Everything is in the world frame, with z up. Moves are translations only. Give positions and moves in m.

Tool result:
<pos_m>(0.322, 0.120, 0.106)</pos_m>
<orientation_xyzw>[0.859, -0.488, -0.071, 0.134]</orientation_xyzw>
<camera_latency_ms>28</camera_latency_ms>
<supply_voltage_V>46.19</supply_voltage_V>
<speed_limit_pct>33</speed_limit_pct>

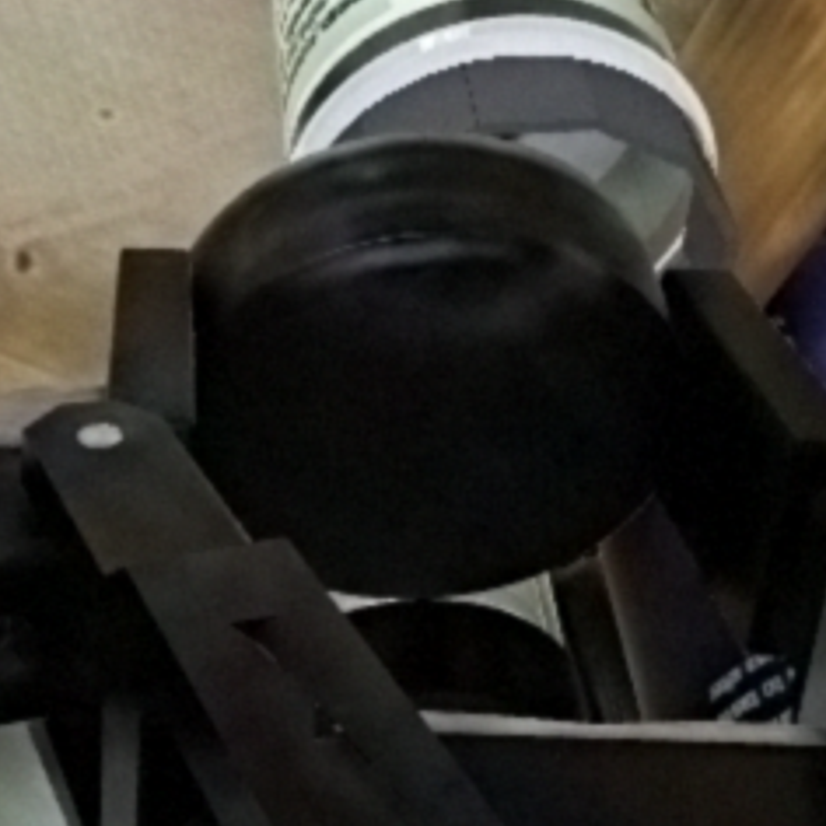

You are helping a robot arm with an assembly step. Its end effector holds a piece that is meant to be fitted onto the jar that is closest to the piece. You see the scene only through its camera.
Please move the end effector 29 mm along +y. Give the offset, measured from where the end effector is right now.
(0.000, 0.029, 0.000)
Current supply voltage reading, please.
46.19 V
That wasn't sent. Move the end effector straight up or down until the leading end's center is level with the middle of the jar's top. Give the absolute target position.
(0.322, 0.120, 0.104)
